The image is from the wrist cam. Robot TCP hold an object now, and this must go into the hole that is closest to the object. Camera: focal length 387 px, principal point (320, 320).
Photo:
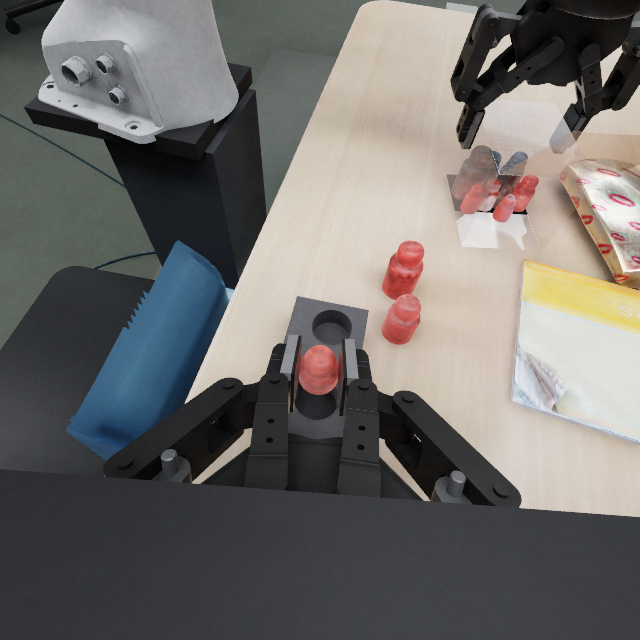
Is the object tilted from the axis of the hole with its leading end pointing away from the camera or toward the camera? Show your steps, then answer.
If it were straight, the object would be seen about 23° from end-on
It's seen about 18° from end-on
Its rear end leans 23 - 18 = 5° toward the camera, so its leading end points away from the camera
Final answer: away
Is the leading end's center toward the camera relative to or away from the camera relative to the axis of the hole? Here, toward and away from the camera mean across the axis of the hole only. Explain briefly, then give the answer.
Leading end at (318, 375), hole at (316, 397)
Gap along the axis ≈ 27.4 mm
Pushed straight in, it lands at (316, 392)
Its miss has a component of 4.5 px away from the camera
Scale that way ≈ 1.51 px/mm
Offset = 4.5 / 1.51 = 3.0 mm
Final answer: away
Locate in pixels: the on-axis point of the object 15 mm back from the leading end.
(319, 366)
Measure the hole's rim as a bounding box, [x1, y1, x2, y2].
[293, 376, 339, 419]
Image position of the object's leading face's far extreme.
(320, 357)
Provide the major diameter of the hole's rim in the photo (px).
45 px
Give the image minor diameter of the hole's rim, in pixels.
43 px
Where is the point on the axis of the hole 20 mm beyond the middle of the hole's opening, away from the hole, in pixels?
(317, 385)
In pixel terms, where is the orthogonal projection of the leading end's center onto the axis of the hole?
(318, 380)
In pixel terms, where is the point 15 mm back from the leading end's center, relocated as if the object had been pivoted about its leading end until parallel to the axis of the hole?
(319, 364)
